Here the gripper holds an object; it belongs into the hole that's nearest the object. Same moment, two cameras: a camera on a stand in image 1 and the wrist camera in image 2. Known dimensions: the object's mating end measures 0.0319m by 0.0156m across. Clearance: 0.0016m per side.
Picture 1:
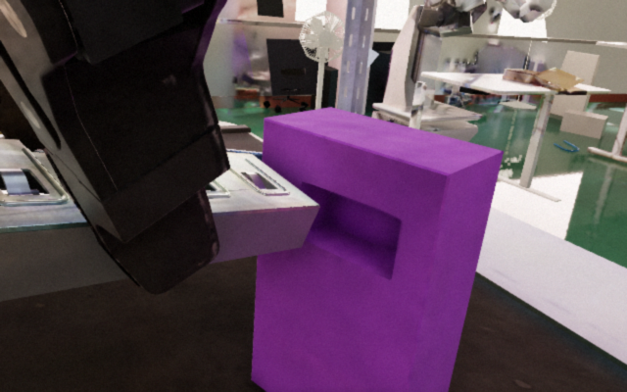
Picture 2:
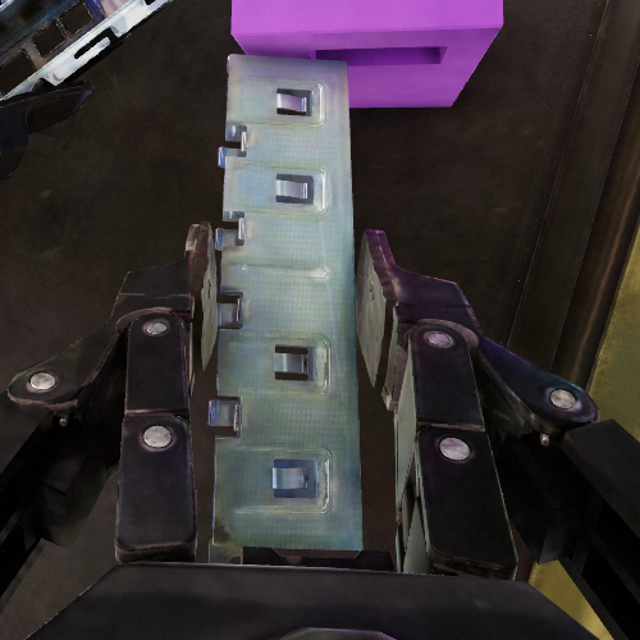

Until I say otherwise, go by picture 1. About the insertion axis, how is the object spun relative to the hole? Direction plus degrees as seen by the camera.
CW 14°

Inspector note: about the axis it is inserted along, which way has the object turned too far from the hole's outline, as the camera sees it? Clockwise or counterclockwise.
clockwise

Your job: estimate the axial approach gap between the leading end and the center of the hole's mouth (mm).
1.9 mm

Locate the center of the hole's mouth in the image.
(344, 228)

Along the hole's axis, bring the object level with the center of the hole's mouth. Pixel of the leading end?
(282, 197)

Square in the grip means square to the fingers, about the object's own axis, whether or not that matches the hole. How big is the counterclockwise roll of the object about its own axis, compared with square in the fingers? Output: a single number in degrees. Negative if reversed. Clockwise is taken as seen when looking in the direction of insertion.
-4

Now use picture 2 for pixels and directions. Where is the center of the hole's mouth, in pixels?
(376, 57)

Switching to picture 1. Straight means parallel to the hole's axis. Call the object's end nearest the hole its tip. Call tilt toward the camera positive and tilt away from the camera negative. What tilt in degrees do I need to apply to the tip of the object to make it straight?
+8°

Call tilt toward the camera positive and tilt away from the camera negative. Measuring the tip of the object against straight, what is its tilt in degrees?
-8°

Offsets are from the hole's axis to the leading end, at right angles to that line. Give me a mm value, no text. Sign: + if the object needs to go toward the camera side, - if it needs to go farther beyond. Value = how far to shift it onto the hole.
19.4

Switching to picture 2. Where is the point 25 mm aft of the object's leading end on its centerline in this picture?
(283, 151)

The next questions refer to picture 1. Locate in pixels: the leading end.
(277, 198)

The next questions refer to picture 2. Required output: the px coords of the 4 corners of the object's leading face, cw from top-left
(228, 49), (348, 56), (337, 79), (226, 73)

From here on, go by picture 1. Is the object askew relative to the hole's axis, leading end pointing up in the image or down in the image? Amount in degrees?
down, 9 degrees

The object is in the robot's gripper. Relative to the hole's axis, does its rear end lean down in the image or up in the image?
up

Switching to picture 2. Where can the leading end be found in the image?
(285, 65)

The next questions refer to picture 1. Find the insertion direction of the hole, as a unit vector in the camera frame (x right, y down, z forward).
[0.65, -0.23, 0.72]

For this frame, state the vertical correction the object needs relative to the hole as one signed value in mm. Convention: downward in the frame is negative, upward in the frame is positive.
-15.0 mm

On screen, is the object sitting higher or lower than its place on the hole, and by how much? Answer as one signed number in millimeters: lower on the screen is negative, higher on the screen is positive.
+15.0 mm

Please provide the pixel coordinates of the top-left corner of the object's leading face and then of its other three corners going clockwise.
(253, 153), (323, 205), (303, 248), (237, 193)

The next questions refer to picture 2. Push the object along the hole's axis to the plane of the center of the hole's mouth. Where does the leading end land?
(285, 58)

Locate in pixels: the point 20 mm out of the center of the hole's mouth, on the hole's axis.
(376, 131)

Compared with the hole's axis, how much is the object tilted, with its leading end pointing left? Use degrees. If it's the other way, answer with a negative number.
0
